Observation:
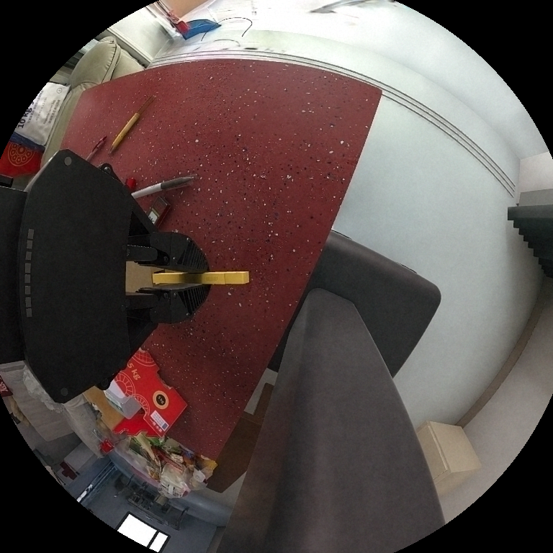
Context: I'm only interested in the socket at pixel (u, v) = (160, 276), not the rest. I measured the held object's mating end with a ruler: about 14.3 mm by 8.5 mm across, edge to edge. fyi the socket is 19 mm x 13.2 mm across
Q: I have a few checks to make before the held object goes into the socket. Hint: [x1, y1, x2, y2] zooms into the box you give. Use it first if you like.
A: [110, 230, 210, 330]
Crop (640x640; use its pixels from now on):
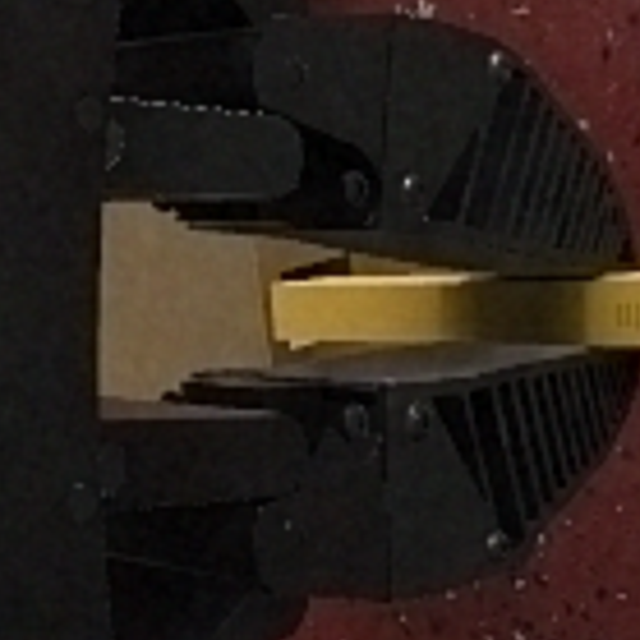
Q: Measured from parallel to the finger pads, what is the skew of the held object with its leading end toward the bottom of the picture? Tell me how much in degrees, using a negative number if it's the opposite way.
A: 0
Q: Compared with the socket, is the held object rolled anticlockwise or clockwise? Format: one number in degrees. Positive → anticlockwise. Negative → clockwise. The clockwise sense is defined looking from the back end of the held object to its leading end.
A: -5
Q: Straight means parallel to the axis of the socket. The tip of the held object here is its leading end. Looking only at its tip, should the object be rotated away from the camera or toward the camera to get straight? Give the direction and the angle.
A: Toward the camera, 6°
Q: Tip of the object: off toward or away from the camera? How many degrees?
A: Away, 6°
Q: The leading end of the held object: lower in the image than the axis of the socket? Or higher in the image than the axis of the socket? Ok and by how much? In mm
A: lower, 1 mm
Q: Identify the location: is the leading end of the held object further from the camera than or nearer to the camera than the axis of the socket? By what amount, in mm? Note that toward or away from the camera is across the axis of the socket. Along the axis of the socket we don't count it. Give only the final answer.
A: nearer, 13 mm
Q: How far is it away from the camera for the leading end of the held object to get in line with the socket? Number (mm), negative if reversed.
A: 13
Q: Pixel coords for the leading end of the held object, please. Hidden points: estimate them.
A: (302, 307)
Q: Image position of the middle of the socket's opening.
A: (320, 300)
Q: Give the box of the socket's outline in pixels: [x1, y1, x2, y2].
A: [279, 253, 359, 350]
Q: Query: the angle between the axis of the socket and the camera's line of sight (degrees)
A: 47°
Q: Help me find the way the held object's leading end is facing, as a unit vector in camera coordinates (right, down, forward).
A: [-0.96, 0.00, 0.28]
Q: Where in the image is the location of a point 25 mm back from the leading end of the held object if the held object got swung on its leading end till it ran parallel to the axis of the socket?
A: (417, 304)
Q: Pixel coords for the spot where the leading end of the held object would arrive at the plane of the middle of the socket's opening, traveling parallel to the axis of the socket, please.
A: (271, 308)
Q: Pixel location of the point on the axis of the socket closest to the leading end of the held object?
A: (351, 299)
